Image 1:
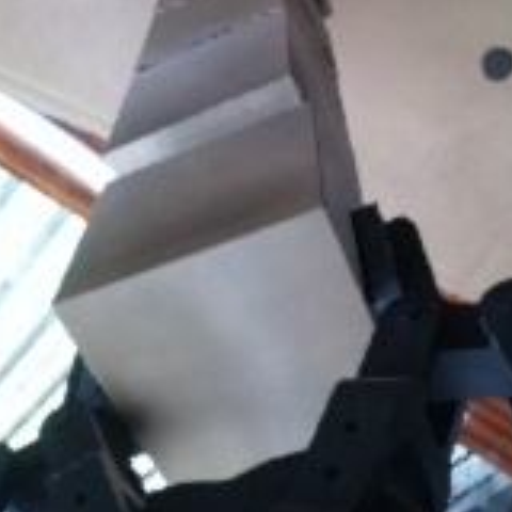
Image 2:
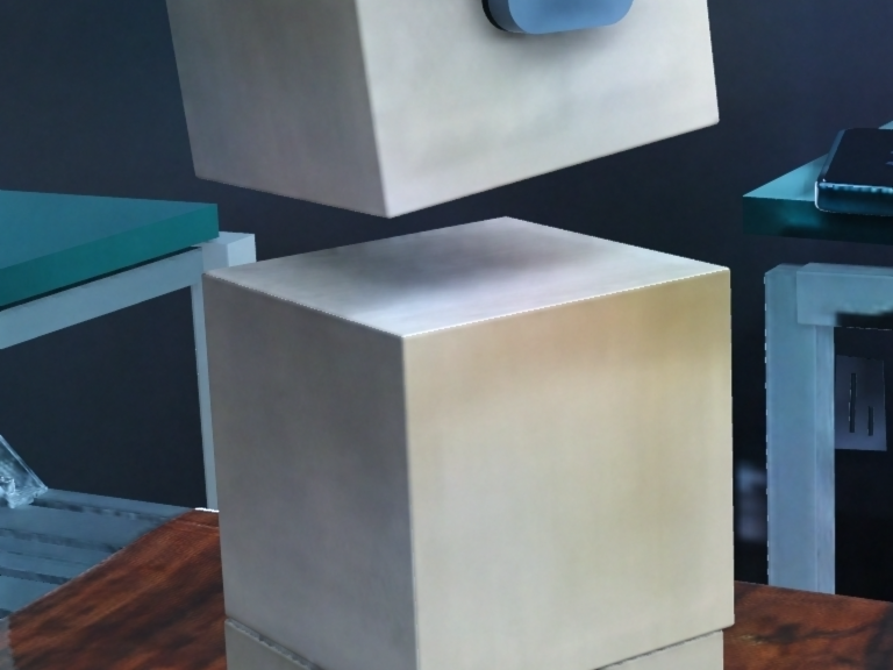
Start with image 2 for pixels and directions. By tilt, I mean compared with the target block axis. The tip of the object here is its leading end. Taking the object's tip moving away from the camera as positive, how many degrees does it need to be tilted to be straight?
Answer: -2°
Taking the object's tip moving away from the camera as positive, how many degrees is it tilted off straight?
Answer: 2°
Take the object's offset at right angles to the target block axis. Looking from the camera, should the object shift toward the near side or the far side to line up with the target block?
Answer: Near side
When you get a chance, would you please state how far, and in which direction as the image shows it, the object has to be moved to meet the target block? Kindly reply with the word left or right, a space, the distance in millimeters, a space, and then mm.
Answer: right 1 mm
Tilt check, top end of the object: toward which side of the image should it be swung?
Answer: Right
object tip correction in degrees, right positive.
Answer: -6
